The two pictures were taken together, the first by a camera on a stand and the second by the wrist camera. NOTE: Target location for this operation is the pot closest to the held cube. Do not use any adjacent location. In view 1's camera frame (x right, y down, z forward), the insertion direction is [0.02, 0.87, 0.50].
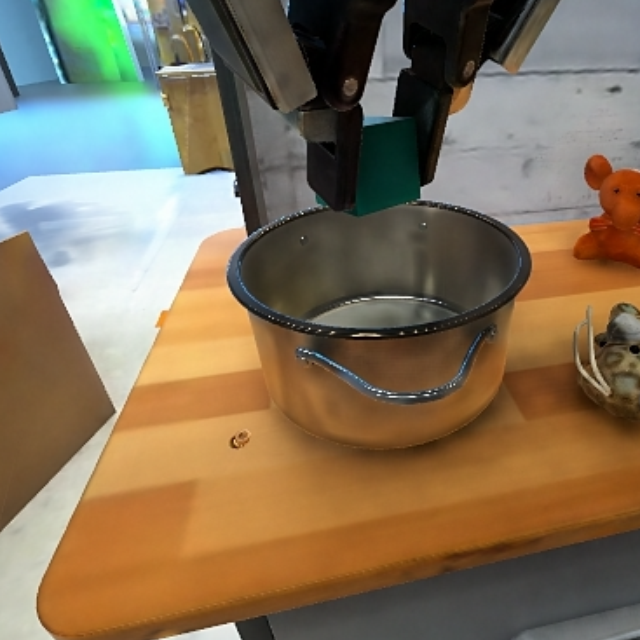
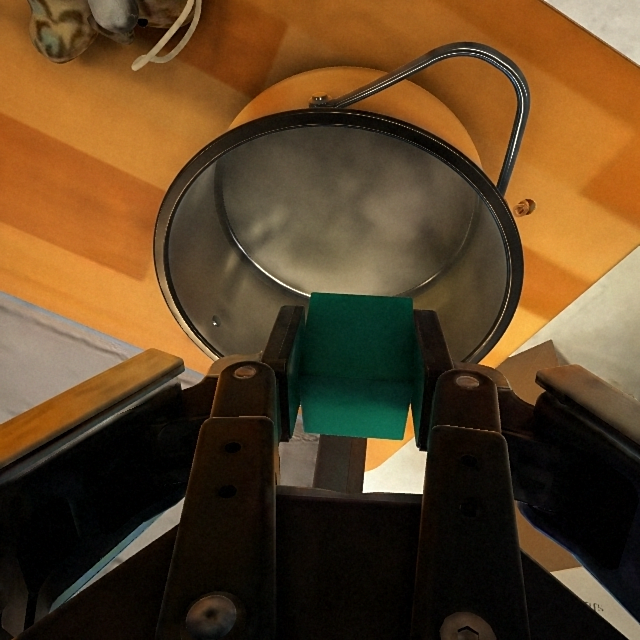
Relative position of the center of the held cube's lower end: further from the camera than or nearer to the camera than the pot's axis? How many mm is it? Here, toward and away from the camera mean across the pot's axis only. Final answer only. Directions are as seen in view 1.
nearer, 13.8 mm
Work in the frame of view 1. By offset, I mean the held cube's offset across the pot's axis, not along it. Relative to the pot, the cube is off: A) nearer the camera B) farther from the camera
A
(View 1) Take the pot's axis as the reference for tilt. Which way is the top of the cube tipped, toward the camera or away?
away
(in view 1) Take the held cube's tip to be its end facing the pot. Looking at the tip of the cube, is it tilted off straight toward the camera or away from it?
Toward
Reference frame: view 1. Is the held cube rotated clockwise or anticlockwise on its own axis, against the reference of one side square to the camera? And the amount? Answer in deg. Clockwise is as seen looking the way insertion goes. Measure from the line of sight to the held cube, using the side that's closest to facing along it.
anticlockwise, 33°
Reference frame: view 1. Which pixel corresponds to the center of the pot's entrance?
(380, 247)
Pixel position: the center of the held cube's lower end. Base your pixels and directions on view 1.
(367, 201)
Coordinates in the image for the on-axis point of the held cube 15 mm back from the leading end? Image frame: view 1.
(363, 161)
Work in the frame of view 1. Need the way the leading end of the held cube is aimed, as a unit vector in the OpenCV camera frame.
[0.09, 0.90, 0.43]
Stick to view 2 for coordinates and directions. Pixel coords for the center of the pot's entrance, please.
(331, 294)
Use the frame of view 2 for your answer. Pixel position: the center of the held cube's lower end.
(359, 328)
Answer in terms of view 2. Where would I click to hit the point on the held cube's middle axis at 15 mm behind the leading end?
(357, 367)
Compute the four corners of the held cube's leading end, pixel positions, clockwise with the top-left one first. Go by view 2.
(310, 290), (413, 296), (403, 361), (314, 355)
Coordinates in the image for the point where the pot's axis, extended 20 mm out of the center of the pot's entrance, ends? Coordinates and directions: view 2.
(325, 332)
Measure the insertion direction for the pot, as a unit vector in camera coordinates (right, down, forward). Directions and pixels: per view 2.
[0.12, -0.67, 0.73]
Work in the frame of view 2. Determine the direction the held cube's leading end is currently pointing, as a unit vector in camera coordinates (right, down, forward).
[0.11, -0.74, 0.66]
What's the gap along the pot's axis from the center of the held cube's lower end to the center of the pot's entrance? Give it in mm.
26.2 mm
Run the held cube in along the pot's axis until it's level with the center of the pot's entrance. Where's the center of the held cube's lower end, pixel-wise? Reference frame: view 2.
(364, 276)
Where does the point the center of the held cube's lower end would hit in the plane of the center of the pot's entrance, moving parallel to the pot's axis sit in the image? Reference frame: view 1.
(371, 261)
